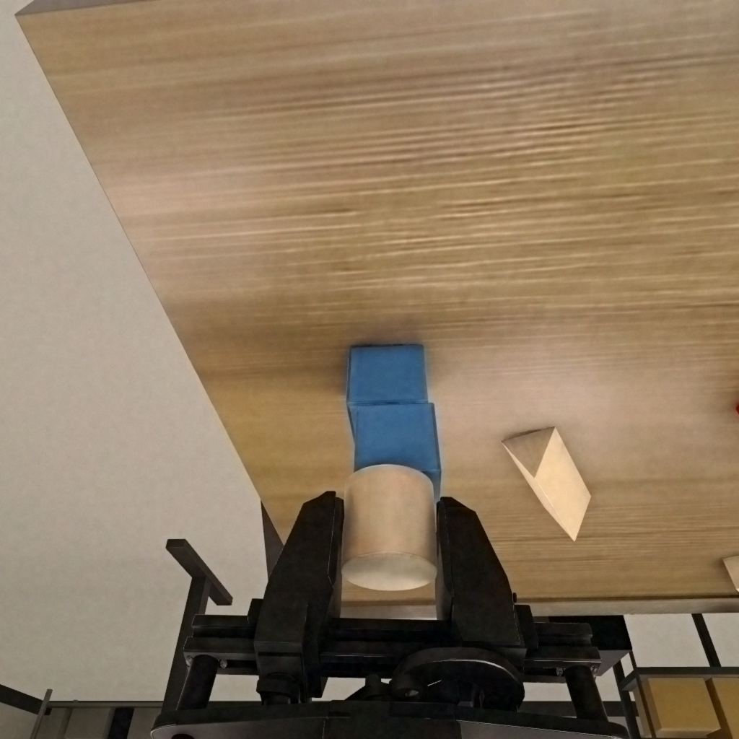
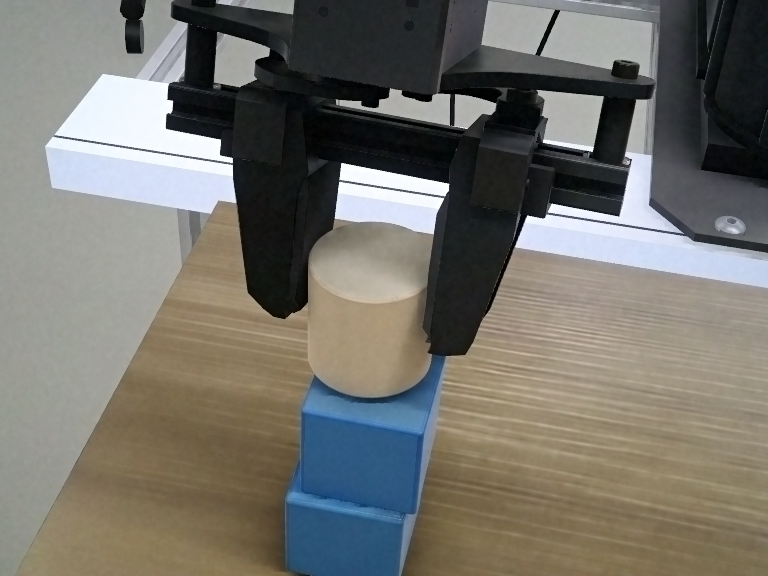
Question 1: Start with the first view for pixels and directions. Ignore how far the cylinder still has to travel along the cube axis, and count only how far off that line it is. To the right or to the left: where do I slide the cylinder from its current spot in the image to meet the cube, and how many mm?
To the right, 3.2 mm

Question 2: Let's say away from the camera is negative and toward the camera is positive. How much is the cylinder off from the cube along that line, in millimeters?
+6.5 mm
